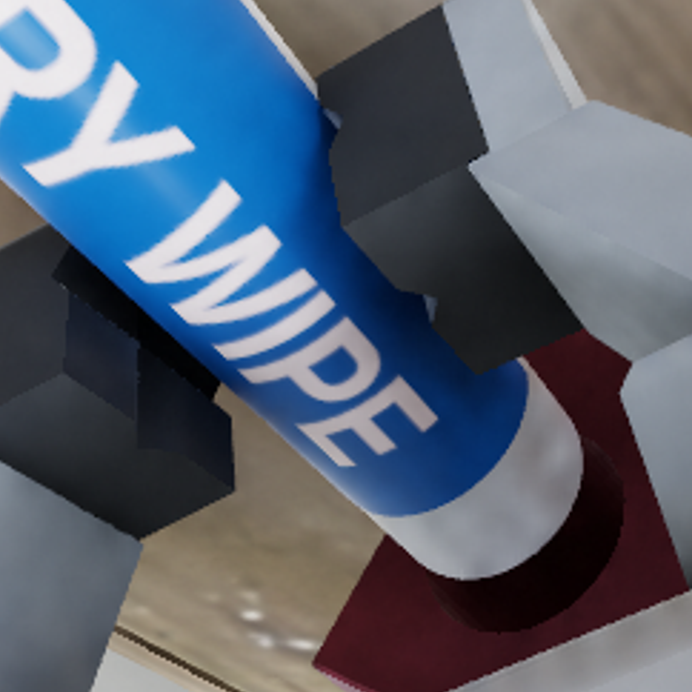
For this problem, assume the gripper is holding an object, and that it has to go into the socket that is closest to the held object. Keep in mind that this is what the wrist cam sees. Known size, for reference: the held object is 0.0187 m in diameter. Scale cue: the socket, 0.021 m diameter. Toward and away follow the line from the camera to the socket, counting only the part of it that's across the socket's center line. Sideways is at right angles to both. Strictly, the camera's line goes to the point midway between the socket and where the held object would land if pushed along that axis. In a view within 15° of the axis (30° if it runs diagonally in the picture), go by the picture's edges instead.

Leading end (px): (490, 483)
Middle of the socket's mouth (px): (521, 525)
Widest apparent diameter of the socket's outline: 227 px
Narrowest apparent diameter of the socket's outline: 169 px
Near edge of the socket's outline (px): (585, 593)
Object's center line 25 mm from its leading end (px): (345, 323)
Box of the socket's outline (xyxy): [426, 430, 624, 633]
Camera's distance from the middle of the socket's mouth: 10.7 cm
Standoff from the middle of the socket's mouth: 7 mm
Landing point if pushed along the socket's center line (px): (525, 521)
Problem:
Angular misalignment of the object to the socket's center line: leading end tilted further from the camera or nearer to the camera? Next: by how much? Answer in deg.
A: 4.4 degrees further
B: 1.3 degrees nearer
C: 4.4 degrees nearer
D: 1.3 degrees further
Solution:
A
